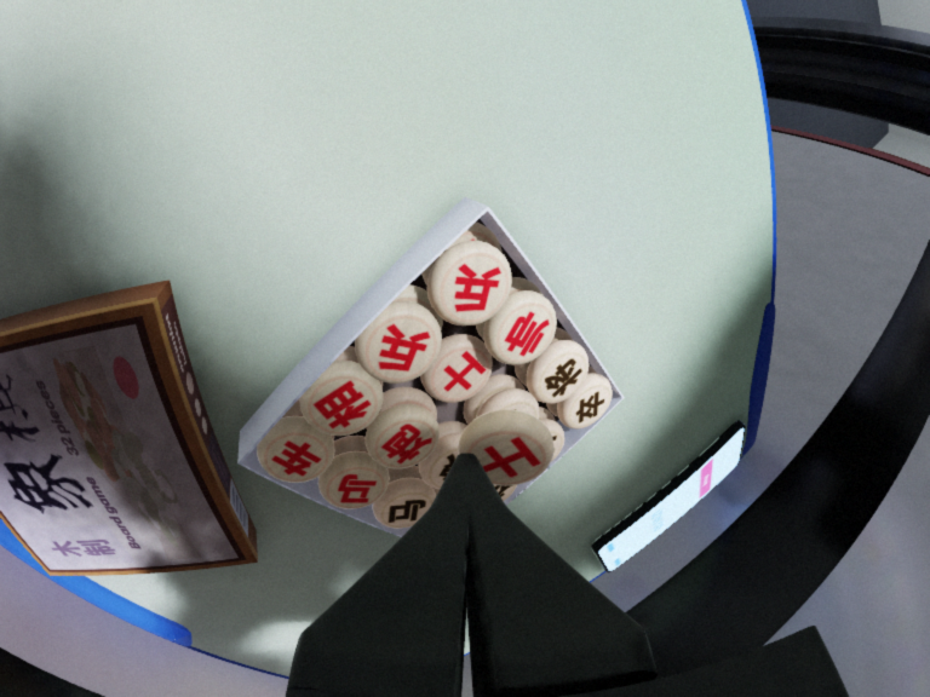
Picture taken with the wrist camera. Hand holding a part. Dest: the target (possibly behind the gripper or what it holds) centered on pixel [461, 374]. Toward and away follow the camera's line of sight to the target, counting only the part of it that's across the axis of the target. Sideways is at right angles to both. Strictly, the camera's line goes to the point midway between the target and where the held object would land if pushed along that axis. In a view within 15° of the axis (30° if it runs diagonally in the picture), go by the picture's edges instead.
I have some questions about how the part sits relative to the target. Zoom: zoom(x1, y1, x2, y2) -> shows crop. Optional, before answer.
zoom(400, 280, 610, 490)
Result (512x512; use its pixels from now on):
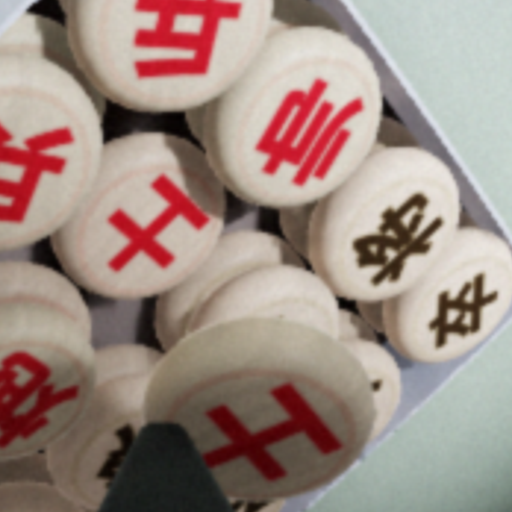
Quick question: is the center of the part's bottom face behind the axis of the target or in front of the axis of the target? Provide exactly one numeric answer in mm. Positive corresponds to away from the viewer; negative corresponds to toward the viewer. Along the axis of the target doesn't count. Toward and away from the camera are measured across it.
0.2
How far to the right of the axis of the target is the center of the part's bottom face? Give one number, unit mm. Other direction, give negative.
-0.2
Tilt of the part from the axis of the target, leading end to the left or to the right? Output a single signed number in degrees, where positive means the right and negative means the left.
24
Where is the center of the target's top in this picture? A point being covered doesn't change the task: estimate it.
[149, 232]
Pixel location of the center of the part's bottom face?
[258, 389]
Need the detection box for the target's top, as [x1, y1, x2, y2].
[66, 156, 227, 303]
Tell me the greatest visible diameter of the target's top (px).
173 px
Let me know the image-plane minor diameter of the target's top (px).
131 px
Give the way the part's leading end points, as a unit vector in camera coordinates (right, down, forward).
[0.07, -0.54, 0.84]
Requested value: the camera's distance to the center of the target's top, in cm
14.6 cm
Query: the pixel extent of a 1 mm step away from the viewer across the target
5.4
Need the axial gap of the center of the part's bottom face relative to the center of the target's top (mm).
35.3 mm
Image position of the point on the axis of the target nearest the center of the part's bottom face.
[259, 387]
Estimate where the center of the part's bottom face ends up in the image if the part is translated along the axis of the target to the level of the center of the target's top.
[148, 233]
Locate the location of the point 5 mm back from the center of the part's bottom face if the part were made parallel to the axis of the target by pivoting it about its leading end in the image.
[277, 416]
